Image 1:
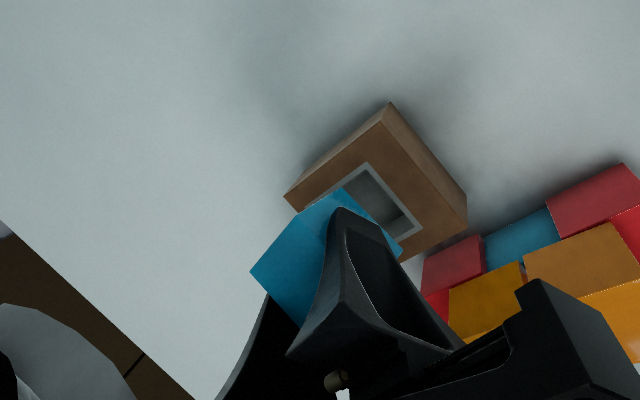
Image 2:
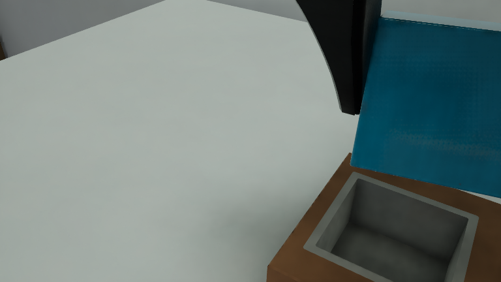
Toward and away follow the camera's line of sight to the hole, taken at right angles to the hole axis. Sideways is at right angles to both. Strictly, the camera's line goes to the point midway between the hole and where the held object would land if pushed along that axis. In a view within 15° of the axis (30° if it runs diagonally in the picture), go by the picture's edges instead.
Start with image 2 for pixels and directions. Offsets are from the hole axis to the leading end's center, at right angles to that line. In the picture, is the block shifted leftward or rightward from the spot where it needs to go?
It's shifted rightward.
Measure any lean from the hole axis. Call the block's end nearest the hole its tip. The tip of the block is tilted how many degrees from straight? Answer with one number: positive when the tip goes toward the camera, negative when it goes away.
+14°
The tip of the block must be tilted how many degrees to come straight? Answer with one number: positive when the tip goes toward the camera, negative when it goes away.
-14°
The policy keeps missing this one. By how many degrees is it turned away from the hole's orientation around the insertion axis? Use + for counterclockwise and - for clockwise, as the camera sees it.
12°
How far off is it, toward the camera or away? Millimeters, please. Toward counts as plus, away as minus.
-2.8 mm
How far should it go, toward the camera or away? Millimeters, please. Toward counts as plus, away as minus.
+2.8 mm
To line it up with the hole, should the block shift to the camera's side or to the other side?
the camera's side
